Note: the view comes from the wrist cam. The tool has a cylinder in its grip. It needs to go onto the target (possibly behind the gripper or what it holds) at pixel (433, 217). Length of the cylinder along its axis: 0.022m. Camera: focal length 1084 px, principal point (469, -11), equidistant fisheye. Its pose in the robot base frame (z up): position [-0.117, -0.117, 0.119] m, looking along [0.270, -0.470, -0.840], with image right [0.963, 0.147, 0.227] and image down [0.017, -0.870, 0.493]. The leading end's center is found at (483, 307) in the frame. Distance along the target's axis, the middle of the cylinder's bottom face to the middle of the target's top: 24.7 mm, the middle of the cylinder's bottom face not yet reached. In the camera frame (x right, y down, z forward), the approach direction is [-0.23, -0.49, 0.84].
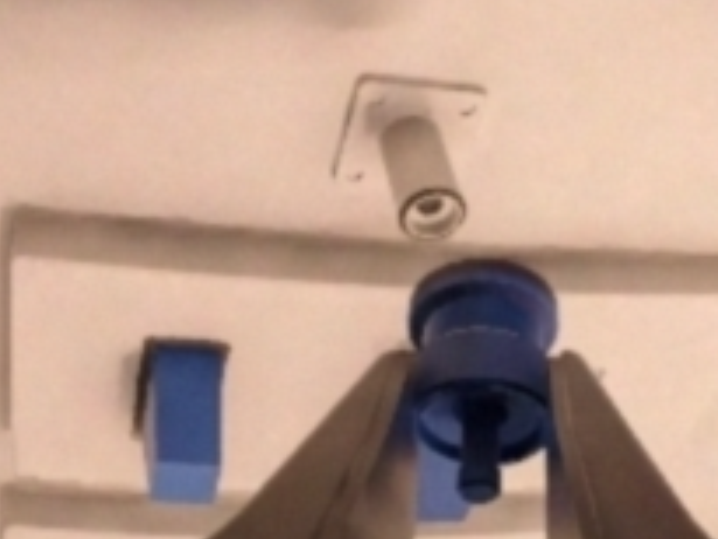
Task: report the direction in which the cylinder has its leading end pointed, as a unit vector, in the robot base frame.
[0.25, 0.02, -0.97]
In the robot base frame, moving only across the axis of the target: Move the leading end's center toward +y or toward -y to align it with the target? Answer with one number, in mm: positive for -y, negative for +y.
10
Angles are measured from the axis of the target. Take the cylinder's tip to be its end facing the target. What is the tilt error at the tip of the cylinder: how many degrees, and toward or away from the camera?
4° away from the camera
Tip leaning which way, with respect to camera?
Away from the camera.
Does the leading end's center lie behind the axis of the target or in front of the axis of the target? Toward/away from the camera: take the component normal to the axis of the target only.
in front
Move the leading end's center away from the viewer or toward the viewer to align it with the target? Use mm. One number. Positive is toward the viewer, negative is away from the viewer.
-10
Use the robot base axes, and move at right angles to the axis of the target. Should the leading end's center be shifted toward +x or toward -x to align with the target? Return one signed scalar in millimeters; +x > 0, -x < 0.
1
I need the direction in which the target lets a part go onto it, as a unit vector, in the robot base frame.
[0.00, 0.00, -1.00]
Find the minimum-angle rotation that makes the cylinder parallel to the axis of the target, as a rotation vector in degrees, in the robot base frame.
[-1, 15, 0]
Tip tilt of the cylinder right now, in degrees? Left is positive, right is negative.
-14°
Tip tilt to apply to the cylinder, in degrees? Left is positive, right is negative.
+14°
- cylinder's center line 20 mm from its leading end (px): (479, 472)
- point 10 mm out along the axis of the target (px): (451, 274)
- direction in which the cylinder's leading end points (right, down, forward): [0.03, -0.49, 0.87]
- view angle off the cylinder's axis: 46 degrees
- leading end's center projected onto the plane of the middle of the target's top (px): (432, 154)
